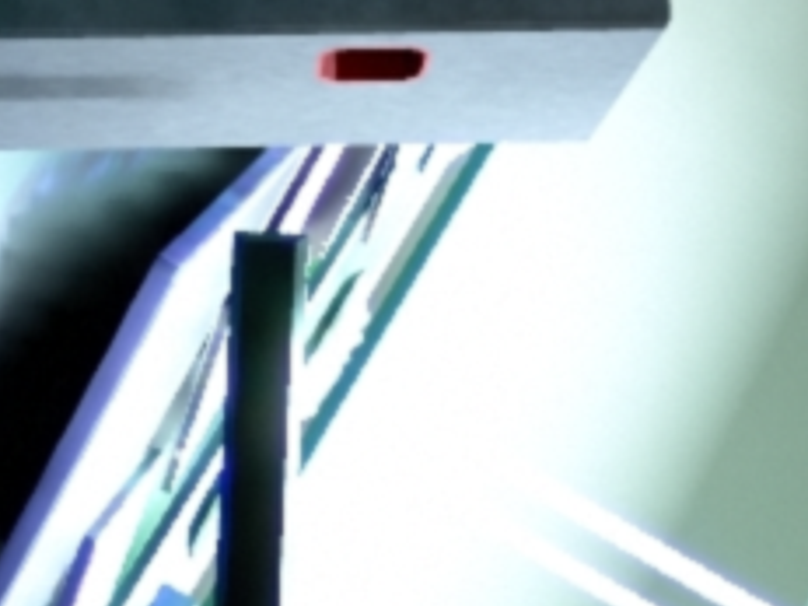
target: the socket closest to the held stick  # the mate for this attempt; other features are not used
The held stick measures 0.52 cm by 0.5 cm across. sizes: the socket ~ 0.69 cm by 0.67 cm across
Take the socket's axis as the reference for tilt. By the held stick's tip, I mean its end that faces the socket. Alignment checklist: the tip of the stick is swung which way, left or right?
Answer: right

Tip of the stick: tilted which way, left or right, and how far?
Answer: 4° to the right

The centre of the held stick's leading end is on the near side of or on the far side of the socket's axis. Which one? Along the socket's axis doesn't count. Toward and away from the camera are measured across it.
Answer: far side

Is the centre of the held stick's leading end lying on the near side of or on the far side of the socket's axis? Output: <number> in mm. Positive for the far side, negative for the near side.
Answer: 3.7

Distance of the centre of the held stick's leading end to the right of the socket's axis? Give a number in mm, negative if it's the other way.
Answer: -7.2

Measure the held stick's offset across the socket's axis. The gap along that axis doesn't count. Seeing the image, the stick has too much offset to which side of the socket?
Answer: The left

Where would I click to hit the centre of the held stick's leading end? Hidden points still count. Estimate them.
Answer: (271, 238)

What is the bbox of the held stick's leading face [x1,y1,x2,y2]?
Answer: [232, 228, 308, 247]

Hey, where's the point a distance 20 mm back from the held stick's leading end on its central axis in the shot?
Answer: (257, 524)

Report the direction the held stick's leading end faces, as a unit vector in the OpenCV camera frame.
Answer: [0.05, -0.99, 0.14]

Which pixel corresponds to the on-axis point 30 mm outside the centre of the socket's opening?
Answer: (382, 503)

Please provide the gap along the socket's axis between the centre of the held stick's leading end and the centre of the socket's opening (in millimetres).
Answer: 11.1 mm

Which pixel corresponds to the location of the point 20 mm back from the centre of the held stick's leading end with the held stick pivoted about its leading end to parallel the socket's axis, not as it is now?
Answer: (275, 524)

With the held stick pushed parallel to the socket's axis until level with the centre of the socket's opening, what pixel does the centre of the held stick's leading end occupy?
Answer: (269, 85)

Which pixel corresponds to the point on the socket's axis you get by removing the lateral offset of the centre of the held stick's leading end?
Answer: (376, 223)

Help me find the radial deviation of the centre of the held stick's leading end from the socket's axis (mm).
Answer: 8.1 mm
